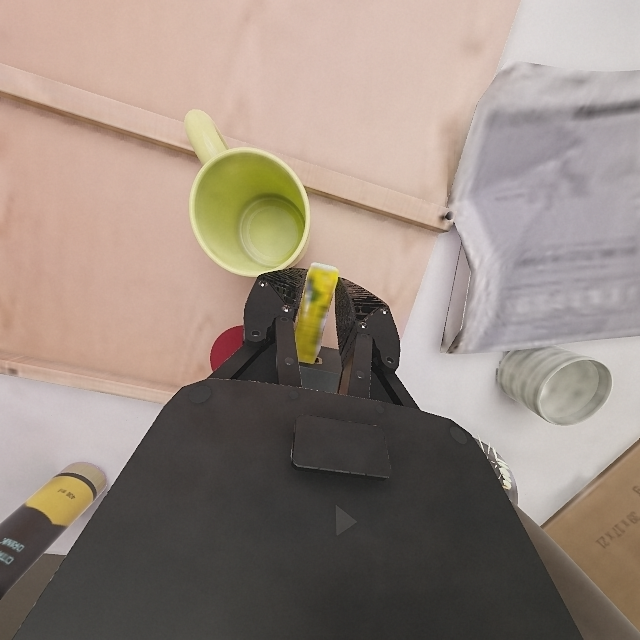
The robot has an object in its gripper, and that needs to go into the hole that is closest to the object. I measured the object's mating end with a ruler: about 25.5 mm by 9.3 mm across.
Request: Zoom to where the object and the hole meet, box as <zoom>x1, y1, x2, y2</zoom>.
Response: <zoom>230, 270, 360, 400</zoom>
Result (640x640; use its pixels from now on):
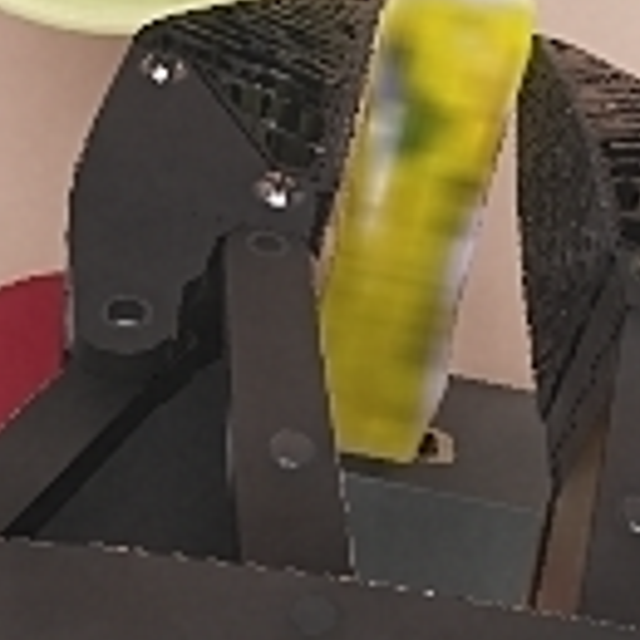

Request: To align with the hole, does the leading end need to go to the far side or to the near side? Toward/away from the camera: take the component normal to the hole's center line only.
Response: far side

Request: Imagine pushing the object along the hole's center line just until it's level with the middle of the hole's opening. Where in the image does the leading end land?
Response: (354,458)

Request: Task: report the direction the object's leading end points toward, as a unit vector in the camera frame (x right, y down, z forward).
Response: [-0.22, 0.85, 0.47]

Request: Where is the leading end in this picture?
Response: (357,442)

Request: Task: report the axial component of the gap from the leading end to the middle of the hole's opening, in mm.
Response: 3.4

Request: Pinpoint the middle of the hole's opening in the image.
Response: (368,432)

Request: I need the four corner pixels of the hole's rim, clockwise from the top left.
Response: (301,405), (436,433), (438,459), (296,430)

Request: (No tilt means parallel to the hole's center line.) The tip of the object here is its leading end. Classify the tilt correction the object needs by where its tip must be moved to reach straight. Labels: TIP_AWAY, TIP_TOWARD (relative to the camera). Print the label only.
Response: TIP_TOWARD

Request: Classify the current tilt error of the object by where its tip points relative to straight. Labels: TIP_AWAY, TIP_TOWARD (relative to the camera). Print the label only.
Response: TIP_AWAY
